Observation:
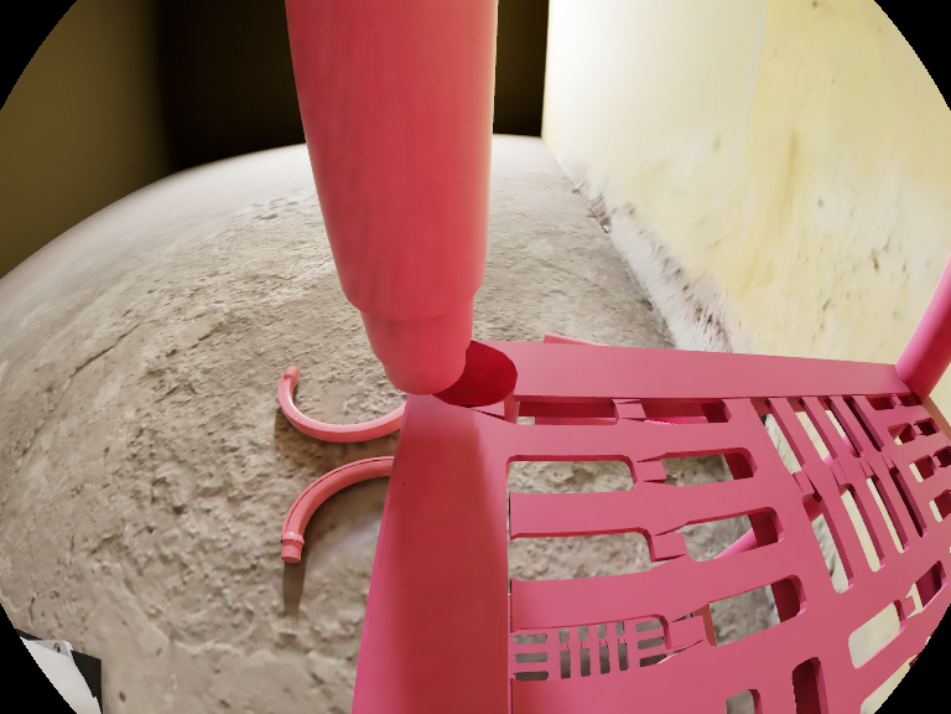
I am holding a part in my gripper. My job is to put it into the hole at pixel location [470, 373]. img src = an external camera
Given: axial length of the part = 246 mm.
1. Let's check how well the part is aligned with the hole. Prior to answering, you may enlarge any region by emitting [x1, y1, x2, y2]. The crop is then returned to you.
[210, 30, 760, 580]
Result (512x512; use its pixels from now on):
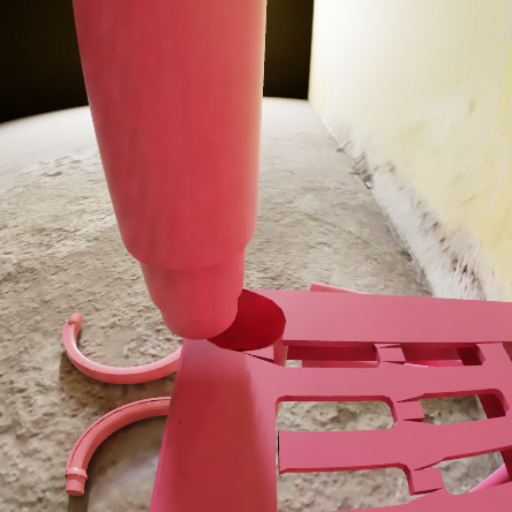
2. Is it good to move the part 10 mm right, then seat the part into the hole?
Not yet. Swing the part's top 11° to the far side, pivoting on its bottom. Then make that move, and slide it straight in.
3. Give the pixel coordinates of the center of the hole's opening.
(241, 319)
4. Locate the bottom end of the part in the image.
(199, 307)
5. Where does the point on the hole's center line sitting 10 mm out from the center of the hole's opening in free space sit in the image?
(242, 286)
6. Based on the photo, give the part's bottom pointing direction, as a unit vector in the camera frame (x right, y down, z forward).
[-0.02, 0.64, 0.77]
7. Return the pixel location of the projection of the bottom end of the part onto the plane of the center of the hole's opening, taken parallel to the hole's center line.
(200, 321)
